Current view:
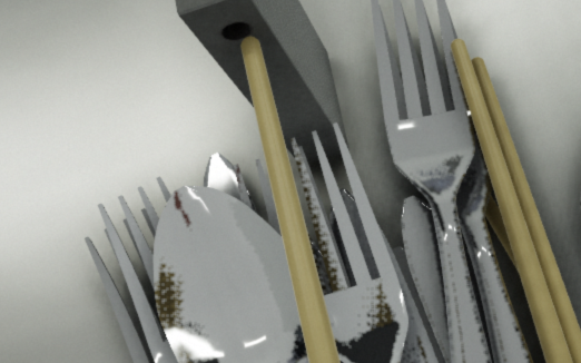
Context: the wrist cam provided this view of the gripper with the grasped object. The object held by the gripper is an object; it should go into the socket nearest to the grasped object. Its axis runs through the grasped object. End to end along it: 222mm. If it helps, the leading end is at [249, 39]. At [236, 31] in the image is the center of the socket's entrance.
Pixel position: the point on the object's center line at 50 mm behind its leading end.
[301, 262]
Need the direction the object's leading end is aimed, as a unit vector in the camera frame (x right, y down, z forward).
[-0.22, -0.92, 0.33]
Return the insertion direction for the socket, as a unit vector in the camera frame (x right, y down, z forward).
[-0.19, -0.93, 0.30]
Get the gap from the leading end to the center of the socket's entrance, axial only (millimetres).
1.5 mm
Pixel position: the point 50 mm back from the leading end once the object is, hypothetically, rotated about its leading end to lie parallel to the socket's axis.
[293, 267]
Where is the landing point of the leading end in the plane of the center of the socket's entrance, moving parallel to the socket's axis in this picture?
[247, 33]
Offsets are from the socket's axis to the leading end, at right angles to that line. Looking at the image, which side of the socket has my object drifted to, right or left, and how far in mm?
Right, 2.2 mm
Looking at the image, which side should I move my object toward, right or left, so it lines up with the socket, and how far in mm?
Left, 2.2 mm
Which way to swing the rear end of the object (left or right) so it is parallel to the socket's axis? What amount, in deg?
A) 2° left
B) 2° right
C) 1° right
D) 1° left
A
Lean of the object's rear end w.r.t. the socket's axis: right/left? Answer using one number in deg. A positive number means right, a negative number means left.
2
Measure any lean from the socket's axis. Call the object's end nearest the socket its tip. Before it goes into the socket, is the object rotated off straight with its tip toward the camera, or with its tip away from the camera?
It's rotated with its tip away from the camera.
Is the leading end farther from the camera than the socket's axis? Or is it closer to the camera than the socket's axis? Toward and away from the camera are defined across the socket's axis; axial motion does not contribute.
farther
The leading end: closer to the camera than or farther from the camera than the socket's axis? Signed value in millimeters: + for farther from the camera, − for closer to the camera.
1.6
